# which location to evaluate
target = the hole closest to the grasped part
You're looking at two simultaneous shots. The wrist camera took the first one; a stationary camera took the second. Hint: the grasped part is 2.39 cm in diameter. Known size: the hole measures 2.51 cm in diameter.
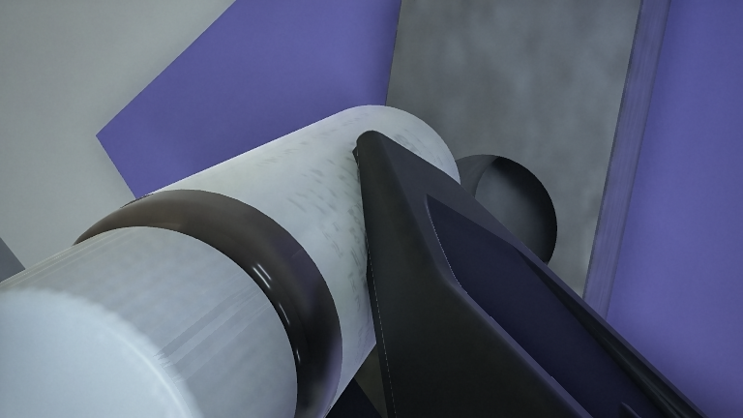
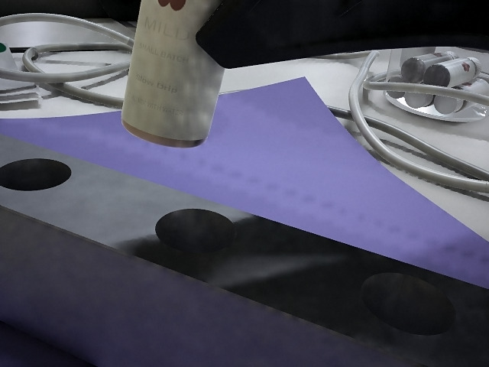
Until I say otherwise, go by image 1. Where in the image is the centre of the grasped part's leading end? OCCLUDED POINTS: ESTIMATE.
(380, 187)
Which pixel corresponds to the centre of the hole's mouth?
(484, 226)
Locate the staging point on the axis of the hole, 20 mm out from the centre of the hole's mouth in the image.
(450, 242)
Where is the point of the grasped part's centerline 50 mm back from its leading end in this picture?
(237, 304)
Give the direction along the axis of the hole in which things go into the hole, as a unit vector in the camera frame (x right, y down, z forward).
[0.38, -0.10, 0.92]
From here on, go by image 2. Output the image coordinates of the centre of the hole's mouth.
(196, 229)
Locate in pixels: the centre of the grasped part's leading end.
(163, 133)
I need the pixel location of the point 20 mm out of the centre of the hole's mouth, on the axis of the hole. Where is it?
(200, 171)
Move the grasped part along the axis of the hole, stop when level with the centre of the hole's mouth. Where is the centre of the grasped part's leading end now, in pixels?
(160, 233)
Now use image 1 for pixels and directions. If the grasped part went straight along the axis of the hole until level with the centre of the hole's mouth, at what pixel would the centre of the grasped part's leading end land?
(448, 172)
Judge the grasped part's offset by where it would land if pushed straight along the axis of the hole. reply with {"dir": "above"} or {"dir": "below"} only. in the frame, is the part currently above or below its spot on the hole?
{"dir": "above"}
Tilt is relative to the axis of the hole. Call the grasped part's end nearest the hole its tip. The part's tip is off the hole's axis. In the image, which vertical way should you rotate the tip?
Down
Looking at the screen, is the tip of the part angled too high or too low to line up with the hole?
Too high
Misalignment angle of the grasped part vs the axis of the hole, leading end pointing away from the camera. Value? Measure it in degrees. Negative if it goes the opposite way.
4
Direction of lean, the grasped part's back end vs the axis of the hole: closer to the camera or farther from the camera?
Closer
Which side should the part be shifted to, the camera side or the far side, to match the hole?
The camera side, 3.0 mm.
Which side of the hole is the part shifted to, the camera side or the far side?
The far side, 3.0 mm.
